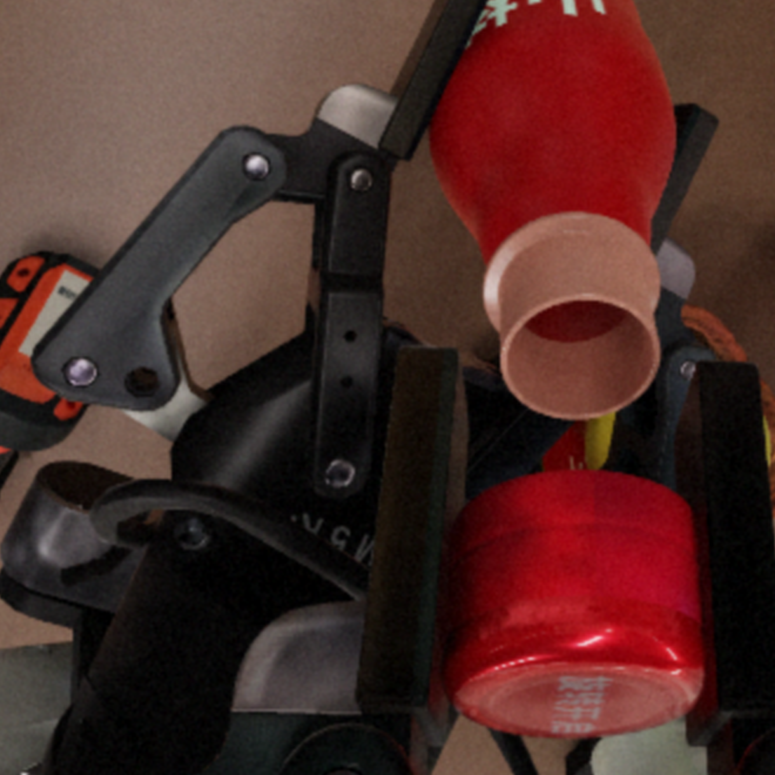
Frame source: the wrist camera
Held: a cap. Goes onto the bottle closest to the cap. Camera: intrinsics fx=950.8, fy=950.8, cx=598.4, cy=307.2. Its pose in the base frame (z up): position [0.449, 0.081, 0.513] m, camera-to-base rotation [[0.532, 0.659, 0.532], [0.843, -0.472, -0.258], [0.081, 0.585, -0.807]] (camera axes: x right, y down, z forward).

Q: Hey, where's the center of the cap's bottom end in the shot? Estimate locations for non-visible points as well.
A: [576, 531]
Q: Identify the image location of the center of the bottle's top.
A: [581, 361]
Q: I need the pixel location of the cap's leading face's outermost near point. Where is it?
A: [566, 467]
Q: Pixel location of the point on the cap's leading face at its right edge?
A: [699, 526]
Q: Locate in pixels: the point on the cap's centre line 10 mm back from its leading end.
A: [577, 616]
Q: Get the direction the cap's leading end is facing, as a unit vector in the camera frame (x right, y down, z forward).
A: [-0.03, -0.77, 0.64]
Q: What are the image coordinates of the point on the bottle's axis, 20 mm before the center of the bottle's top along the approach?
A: [591, 458]
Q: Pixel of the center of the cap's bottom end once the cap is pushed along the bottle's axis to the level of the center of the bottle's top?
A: [560, 340]
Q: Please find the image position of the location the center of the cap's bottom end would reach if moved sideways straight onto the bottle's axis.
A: [601, 553]
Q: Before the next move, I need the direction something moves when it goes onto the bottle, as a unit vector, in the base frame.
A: [0.00, 0.00, -1.00]
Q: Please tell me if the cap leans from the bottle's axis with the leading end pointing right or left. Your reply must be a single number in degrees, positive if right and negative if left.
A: 4
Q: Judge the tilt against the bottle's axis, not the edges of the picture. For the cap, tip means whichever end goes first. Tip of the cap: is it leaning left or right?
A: Right.
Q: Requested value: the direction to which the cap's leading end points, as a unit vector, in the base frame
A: [-0.18, 0.17, -0.97]
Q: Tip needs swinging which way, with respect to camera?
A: Away from the camera.
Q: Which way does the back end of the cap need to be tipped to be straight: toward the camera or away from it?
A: The back end needs to be tipped toward the camera.
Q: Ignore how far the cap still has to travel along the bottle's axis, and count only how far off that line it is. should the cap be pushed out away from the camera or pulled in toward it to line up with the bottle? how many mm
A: pushed out away from the camera, 4 mm
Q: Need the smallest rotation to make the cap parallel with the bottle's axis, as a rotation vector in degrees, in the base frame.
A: [-10, -10, 0]
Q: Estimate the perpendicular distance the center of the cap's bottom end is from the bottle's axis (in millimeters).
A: 5
